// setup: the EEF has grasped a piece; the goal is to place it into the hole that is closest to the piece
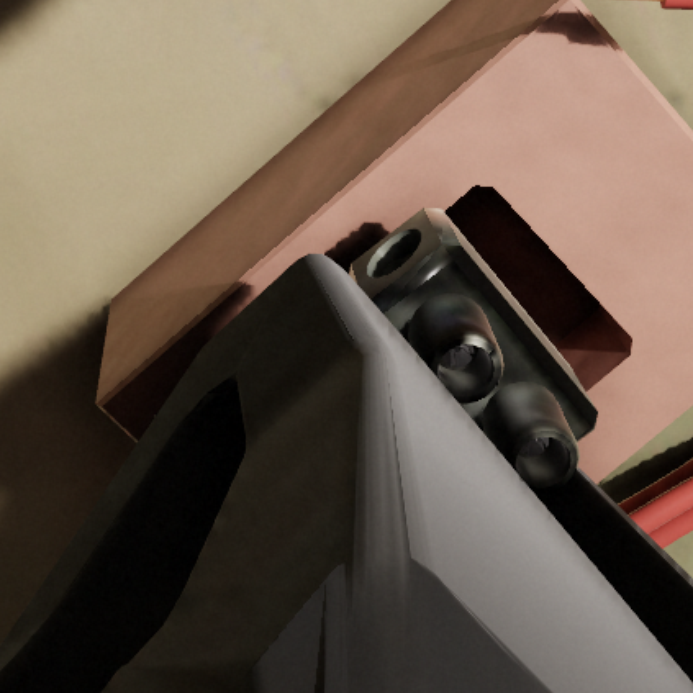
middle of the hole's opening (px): (427, 379)
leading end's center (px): (361, 391)
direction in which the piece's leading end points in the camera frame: [-0.08, -0.22, 0.97]
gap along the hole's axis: 6.9 mm
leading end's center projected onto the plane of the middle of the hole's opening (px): (352, 354)
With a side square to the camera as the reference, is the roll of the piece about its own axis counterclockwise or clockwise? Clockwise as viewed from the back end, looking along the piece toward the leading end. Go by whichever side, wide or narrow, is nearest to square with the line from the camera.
counterclockwise
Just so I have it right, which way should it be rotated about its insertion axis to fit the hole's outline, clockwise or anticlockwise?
Anticlockwise
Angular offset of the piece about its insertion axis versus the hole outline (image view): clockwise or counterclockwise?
clockwise
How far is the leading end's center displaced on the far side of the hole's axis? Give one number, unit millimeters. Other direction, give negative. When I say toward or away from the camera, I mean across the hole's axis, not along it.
-4.7
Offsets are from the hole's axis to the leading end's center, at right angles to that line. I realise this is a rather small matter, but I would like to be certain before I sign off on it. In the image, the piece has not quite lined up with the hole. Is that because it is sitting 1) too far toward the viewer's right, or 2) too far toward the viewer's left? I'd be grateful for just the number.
2
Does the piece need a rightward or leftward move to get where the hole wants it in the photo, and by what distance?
Rightward, 6.1 mm
